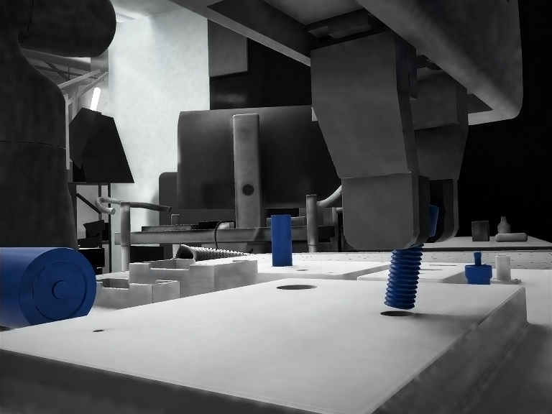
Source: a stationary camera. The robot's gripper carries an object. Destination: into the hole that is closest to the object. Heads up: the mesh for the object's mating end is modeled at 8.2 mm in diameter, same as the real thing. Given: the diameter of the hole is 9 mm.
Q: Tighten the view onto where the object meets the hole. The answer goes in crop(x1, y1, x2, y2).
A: crop(360, 240, 470, 350)
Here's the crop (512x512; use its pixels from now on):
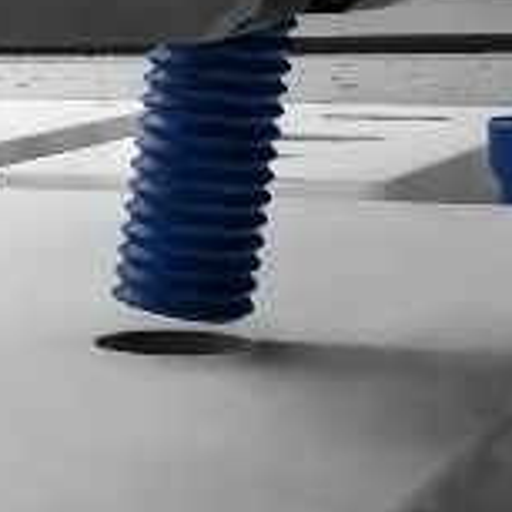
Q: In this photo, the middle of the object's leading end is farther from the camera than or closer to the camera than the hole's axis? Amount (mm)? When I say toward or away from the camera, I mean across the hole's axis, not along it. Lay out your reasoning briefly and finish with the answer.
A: Leading end at (181, 305), hole at (174, 341)
Gap along the axis ≈ 2.1 mm
Pushed straight in, it lands at (182, 341)
Its miss has a component of 0.1 px closer to the camera
Scale that way ≈ 2.9 px/mm
Offset = 0.1 / 2.9 = 0.0 mm
=> 0.0 mm
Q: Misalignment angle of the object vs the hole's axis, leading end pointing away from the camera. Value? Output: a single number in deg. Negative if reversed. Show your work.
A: If it were straight, the object would be seen about 81° from end-on
It's seen about 77° from end-on
Its back end leans 81 - 77 = 4° closer to the camera, so its leading end points farther from the camera
=> 4
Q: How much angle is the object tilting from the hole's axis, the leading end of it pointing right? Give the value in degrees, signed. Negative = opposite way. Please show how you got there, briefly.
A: Leading end at (181, 305)
10 mm back along its center line: (206, 138)
If it were straight, that would be at (174, 134)
The difference has a component of 31.9 px right
At about 17.48 px/mm, that's 31.9 / 17.48 = 1.8 mm
Its back end leans asin(1.8 / 10) = 10° that way, so its leading end points left
=> -10
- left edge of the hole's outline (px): (95, 340)
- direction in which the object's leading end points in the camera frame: [-0.13, 0.99, 0.07]
